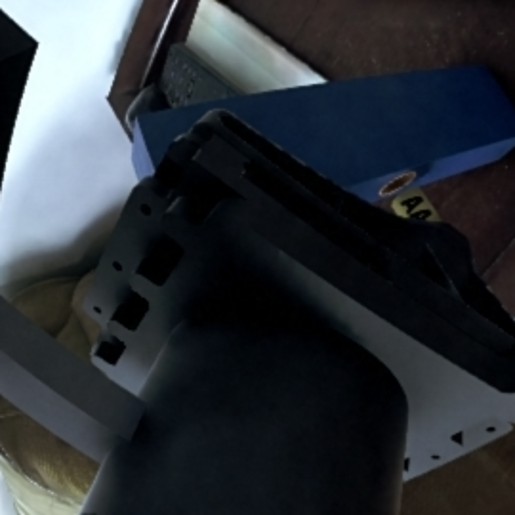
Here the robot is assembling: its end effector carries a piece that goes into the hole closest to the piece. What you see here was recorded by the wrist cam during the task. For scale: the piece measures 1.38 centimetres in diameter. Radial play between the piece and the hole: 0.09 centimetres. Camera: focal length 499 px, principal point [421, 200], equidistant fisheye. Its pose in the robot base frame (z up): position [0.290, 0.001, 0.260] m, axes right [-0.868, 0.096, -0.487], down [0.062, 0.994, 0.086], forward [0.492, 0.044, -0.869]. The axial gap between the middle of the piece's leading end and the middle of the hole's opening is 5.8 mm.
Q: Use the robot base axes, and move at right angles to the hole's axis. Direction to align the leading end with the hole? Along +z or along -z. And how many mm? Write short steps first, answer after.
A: Move right ≈ -0.2 mm, along [-0.77, -0.42, -0.48]
Move to the far side ≈ -1.9 mm, along [0.43, 0.23, -0.87]
z: -0.2 × -0.48 + -1.9 × -0.87 = 1.7 mm
Answer: 1.7 mm +z

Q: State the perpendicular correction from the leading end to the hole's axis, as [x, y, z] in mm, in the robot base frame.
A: [-0.6, -0.3, 1.7]

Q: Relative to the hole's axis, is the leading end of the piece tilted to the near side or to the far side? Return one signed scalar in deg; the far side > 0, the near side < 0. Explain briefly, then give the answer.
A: If it were straight, the piece would be seen about 77° from end-on
It's seen about 69° from end-on
Its back end leans 77 - 69 = 8° to the near side, so its leading end points to the far side
Answer: 8

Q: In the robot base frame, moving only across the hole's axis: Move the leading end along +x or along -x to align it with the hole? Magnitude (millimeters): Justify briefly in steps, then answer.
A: Move right ≈ -0.2 mm, along [-0.77, -0.42, -0.48]
Move to the far side ≈ -1.9 mm, along [0.43, 0.23, -0.87]
x: -0.2 × -0.77 + -1.9 × 0.43 = -0.7 mm
Answer: 0.7 mm -x

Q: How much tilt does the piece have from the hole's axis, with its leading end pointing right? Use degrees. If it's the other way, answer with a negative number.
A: -3

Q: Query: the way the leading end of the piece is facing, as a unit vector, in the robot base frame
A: [0.57, -0.82, -0.10]

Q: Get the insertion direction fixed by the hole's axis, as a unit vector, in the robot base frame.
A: [0.48, -0.88, 0.00]
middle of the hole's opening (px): [397, 184]
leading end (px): [405, 196]
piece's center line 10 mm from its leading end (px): [417, 215]
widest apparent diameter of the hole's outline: 38 px
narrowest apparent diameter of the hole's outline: 9 px
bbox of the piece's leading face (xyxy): [391, 185, 419, 206]
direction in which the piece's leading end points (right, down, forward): [-0.52, -0.78, 0.33]
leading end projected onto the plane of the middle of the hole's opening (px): [398, 184]
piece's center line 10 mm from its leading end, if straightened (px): [417, 216]
